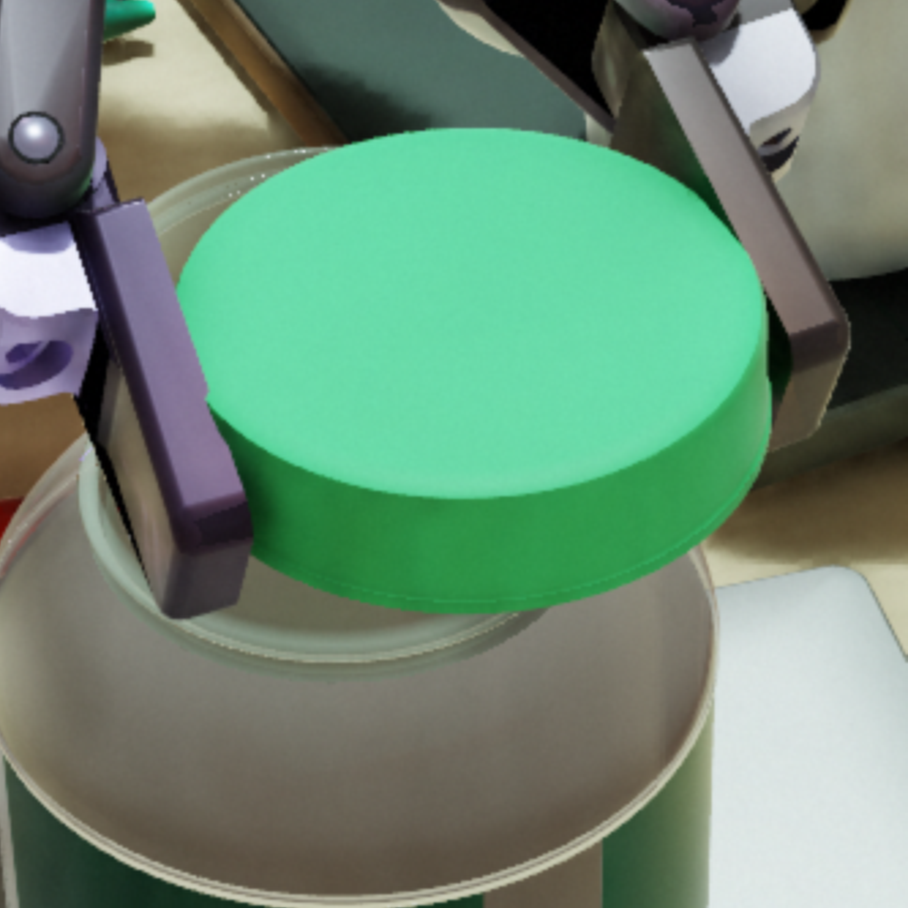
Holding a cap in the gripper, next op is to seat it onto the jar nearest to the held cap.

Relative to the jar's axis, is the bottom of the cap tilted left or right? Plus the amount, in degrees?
right, 0.2 degrees
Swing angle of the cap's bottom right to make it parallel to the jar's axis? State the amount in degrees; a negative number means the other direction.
-0.2
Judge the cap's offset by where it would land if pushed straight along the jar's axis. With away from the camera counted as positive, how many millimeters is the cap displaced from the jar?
-24 mm
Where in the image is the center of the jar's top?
(333, 296)
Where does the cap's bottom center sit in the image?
(467, 409)
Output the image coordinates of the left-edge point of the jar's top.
(82, 303)
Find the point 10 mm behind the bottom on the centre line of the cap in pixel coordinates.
(466, 331)
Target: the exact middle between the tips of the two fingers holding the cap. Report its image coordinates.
(528, 531)
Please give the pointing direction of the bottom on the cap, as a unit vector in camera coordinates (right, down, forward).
[0.07, 0.78, 0.63]
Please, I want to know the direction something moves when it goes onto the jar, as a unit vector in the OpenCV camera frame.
[0.07, 0.77, 0.63]
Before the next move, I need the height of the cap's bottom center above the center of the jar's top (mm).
5 mm
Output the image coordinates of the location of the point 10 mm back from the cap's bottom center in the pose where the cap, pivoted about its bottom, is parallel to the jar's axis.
(466, 331)
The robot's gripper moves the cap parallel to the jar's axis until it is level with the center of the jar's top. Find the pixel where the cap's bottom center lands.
(468, 447)
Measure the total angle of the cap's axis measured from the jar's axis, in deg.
0.5 degrees
